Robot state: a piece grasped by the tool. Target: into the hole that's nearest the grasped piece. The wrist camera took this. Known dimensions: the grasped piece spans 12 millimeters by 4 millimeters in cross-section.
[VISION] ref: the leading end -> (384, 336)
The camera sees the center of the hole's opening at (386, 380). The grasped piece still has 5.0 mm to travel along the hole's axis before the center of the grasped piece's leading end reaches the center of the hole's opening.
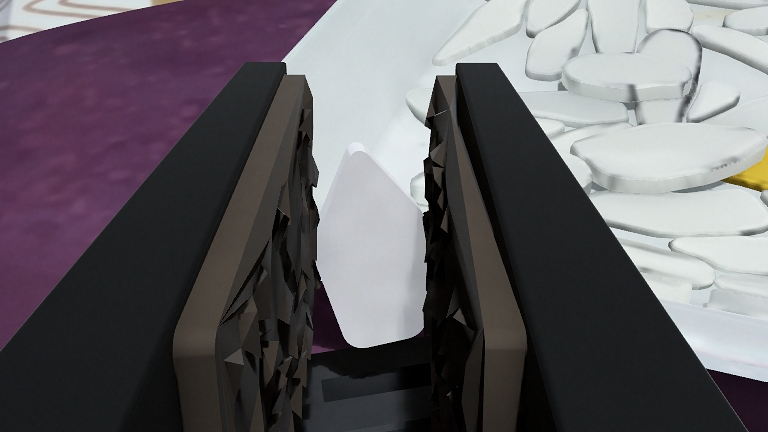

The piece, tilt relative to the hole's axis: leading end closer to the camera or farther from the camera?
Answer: farther

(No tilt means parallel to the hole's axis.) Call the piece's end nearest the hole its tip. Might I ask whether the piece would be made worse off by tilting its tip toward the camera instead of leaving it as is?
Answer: No
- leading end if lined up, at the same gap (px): (380, 338)

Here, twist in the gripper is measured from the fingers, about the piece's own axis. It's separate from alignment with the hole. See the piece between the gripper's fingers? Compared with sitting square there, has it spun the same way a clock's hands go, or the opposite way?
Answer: It has spun the opposite way to a clock's hands, by 8°.

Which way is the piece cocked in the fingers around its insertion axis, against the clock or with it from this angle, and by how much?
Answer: Against the clock, 8°
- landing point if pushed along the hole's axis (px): (389, 378)
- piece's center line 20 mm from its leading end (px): (361, 158)
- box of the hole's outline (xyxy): [321, 360, 454, 402]
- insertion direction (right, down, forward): [0.12, 0.97, 0.21]

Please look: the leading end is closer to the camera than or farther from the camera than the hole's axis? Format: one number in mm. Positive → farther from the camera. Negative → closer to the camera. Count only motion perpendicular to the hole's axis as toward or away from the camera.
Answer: 0.5
